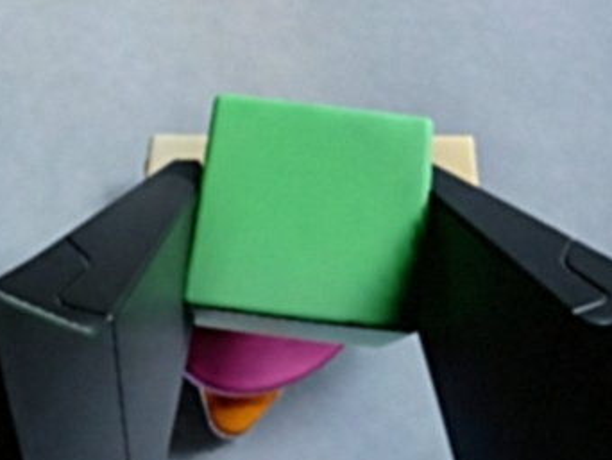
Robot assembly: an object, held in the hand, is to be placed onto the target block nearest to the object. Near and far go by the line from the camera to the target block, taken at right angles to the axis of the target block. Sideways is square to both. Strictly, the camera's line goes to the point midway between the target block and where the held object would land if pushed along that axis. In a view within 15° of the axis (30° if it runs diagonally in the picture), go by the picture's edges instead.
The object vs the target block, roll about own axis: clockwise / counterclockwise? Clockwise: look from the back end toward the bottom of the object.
Clockwise
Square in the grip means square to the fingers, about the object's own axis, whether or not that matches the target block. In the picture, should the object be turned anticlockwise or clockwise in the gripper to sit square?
anticlockwise
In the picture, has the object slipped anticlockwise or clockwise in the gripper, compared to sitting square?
clockwise
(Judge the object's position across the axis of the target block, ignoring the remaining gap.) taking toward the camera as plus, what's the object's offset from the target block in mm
+11.7 mm
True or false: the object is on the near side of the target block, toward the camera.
True
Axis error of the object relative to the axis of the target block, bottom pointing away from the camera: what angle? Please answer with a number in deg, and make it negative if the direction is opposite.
8
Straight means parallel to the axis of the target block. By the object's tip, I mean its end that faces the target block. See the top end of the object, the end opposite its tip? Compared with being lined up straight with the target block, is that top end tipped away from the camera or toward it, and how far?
Toward the camera, 8 degrees.
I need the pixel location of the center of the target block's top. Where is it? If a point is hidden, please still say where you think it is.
(315, 193)
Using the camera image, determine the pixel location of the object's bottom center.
(298, 249)
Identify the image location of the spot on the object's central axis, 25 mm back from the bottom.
(312, 210)
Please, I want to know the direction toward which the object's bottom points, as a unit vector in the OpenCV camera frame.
[0.04, 0.33, 0.94]
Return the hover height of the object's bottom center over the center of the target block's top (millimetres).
3.7 mm
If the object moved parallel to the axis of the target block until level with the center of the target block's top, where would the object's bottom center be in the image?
(296, 257)
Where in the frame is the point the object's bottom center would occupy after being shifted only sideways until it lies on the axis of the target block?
(318, 184)
